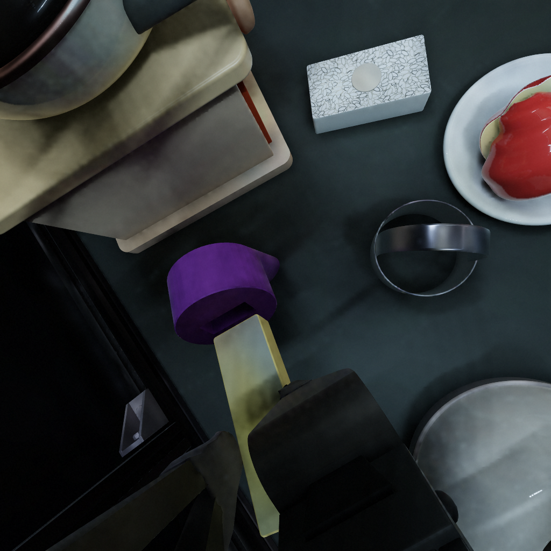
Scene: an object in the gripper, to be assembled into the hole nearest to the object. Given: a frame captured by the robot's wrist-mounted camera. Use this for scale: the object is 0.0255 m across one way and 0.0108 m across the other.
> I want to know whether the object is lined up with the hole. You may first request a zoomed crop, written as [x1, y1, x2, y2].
[150, 240, 320, 410]
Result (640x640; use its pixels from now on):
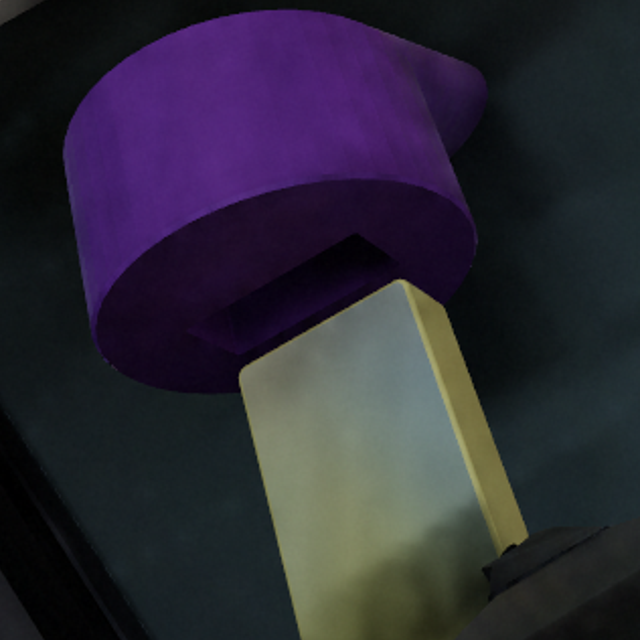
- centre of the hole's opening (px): (294, 297)
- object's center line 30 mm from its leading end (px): (409, 562)
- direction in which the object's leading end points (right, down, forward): [-0.33, -0.76, 0.56]
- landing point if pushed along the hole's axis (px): (322, 275)
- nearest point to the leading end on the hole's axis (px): (311, 356)
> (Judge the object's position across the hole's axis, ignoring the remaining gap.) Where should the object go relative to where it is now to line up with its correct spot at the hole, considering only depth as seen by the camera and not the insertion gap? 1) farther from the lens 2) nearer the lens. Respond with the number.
1
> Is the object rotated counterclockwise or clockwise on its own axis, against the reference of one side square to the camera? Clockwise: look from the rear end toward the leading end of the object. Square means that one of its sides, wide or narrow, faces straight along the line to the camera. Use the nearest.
counterclockwise
